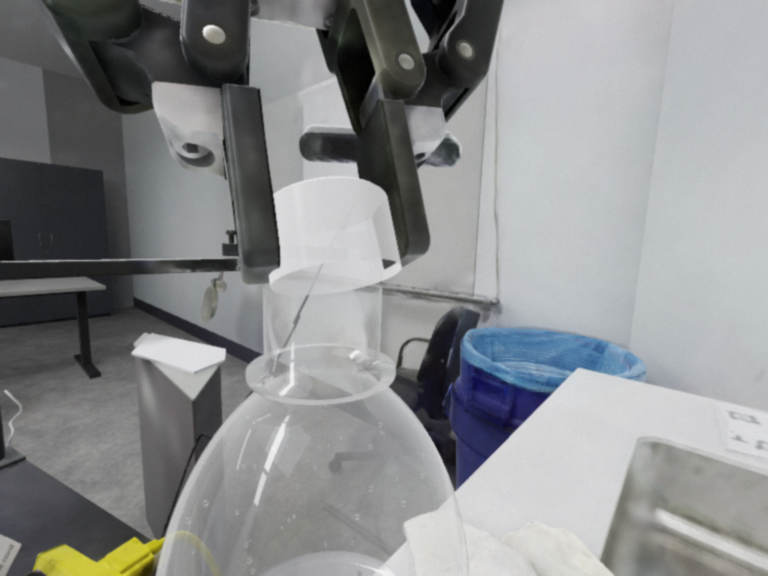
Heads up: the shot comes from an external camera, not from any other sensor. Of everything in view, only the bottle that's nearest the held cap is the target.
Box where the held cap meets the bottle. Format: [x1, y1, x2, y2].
[140, 150, 470, 480]
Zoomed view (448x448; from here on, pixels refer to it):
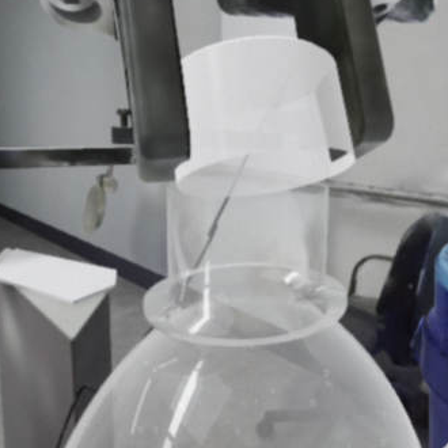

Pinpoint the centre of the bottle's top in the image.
(248, 288)

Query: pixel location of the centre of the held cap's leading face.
(268, 175)

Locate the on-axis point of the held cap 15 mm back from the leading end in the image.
(254, 92)

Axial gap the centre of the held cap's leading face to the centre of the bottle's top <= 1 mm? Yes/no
No

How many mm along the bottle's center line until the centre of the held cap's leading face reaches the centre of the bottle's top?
18.8 mm

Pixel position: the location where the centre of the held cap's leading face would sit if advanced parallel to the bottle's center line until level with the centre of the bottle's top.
(267, 283)

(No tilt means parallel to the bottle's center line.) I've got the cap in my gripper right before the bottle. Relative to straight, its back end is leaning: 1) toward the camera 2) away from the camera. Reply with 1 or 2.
2

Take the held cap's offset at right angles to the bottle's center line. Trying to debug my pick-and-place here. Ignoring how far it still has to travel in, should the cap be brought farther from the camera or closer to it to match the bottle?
Closer

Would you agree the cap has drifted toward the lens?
No

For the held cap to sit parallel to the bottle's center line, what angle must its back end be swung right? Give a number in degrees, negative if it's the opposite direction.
10

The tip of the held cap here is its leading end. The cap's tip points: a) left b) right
b
